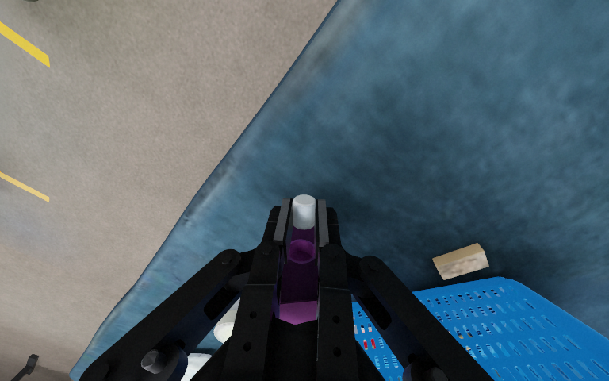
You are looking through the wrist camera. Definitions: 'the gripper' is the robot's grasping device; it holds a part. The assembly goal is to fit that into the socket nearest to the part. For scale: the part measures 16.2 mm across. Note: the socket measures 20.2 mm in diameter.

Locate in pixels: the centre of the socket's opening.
(301, 250)
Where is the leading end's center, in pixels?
(303, 222)
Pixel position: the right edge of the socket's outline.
(314, 251)
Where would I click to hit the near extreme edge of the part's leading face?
(303, 229)
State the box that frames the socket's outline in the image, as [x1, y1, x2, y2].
[287, 240, 314, 261]
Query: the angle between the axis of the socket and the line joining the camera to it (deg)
43°
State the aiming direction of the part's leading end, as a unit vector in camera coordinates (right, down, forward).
[-0.04, 0.88, 0.48]
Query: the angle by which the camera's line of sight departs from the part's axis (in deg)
52°
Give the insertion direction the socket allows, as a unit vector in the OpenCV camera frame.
[-0.06, 0.87, 0.49]
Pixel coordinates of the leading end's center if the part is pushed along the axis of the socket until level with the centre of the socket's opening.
(301, 248)
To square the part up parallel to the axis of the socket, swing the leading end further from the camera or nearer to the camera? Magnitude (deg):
further, 1°
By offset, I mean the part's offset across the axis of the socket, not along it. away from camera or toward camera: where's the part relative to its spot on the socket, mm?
away from camera, 3 mm
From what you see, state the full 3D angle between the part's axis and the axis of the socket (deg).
2°
